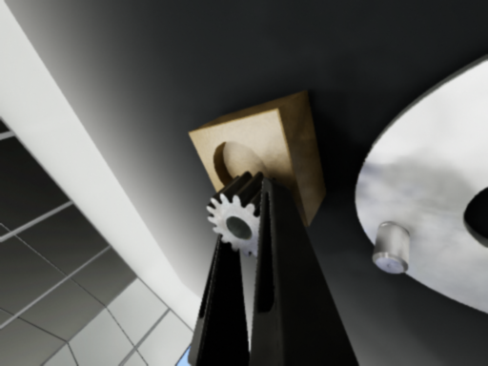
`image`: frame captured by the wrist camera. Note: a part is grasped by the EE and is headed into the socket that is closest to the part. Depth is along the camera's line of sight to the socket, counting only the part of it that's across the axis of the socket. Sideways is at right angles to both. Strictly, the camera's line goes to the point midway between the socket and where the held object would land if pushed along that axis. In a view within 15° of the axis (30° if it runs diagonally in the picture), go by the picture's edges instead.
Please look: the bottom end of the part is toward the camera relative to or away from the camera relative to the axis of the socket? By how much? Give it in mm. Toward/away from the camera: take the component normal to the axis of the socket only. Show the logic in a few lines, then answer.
Leading end at [260, 201], socket at [239, 174]
Gap along the axis ≈ 4.4 mm
Pushed straight in, it lands at [263, 197]
Its miss has a component of 0.5 px toward the camera
Scale that way ≈ 1.02 px/mm
Offset = 0.5 / 1.02 = 0.5 mm
Answer: 0.5 mm toward

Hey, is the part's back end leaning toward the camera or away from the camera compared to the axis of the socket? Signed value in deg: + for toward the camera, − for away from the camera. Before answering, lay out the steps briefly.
Leading end at [260, 201]
20 mm back along its center line: [243, 222]
If it were straight, that would be at [241, 223]
The difference has a component of 2.4 px toward the camera
At about 0.95 px/mm, that's 2.4 / 0.95 = 2.5 mm
Its back end leans asin(2.5 / 20) = 7° that way, so its leading end points away from the camera
Answer: 7
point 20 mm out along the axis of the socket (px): [219, 192]
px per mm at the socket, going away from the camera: 1.0
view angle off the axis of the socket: 51 degrees
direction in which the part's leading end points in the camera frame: [0.51, -0.48, 0.72]
